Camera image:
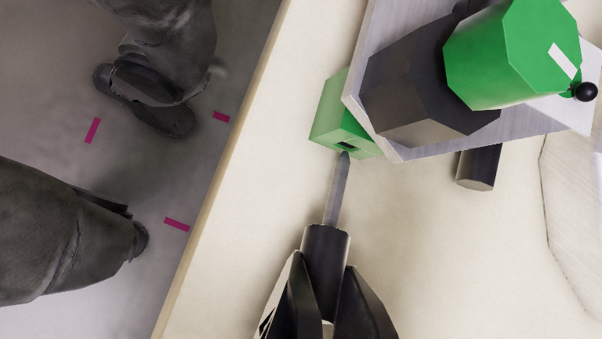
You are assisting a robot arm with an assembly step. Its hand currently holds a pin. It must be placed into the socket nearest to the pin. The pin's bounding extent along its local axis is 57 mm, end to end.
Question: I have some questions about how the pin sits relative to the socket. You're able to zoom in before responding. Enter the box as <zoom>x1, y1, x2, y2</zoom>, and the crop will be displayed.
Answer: <zoom>260, 110, 390, 240</zoom>
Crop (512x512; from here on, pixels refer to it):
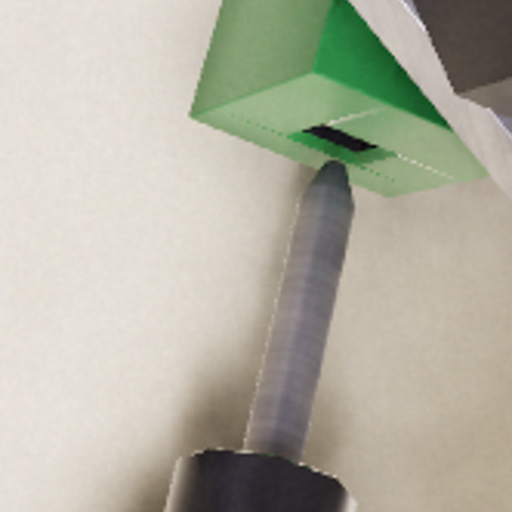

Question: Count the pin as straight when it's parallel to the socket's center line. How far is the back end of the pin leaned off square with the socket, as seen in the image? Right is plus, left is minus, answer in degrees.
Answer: 3°

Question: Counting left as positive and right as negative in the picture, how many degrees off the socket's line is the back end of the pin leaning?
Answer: -3°

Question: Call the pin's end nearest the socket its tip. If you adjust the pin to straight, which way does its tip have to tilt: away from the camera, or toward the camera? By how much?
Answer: Toward the camera, 10 degrees
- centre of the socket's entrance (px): [341, 142]
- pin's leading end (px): [335, 163]
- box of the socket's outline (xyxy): [295, 124, 387, 159]
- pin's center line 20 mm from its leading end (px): [290, 373]
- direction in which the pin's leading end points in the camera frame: [0.23, -0.90, 0.37]
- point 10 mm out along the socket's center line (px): [310, 248]
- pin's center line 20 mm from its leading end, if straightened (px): [273, 379]
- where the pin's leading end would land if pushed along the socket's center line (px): [341, 142]
